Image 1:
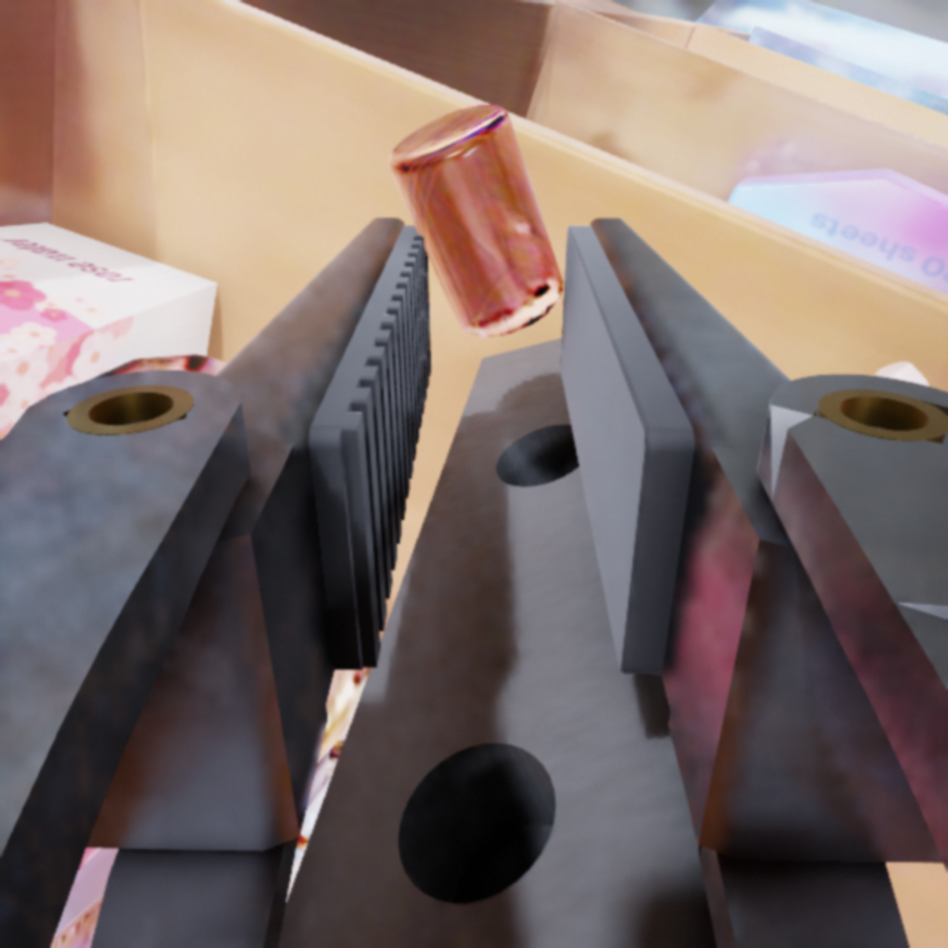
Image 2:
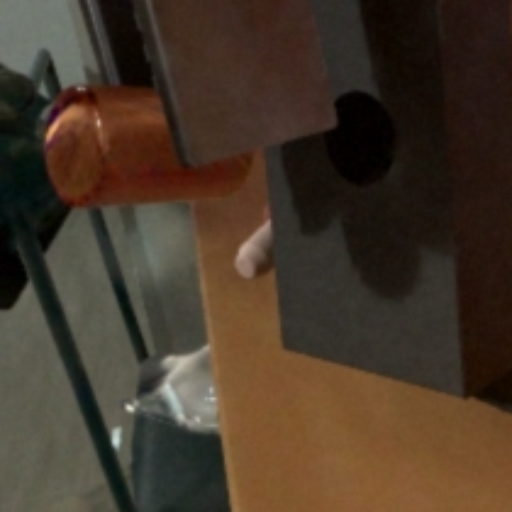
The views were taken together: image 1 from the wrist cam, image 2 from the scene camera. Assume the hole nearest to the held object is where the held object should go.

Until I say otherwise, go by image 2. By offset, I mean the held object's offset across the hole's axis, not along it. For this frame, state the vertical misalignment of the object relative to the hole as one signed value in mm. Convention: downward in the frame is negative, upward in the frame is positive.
+3.1 mm
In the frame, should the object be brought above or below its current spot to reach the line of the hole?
Below
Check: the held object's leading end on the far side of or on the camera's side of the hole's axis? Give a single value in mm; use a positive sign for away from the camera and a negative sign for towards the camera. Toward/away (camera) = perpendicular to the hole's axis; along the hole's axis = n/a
3.4
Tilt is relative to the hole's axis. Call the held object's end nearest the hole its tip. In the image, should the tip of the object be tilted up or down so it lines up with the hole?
up
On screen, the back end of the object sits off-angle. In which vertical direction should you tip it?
Down
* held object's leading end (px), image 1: (511, 306)
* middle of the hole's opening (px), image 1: (544, 454)
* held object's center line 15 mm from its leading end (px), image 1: (473, 205)
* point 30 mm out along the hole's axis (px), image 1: (478, 279)
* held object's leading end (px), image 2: (224, 145)
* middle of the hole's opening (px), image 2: (358, 139)
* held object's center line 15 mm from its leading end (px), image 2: (136, 146)
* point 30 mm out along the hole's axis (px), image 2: (222, 167)
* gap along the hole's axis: 26.0 mm
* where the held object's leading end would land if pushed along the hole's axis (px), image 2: (340, 124)
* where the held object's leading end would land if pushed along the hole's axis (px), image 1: (566, 458)
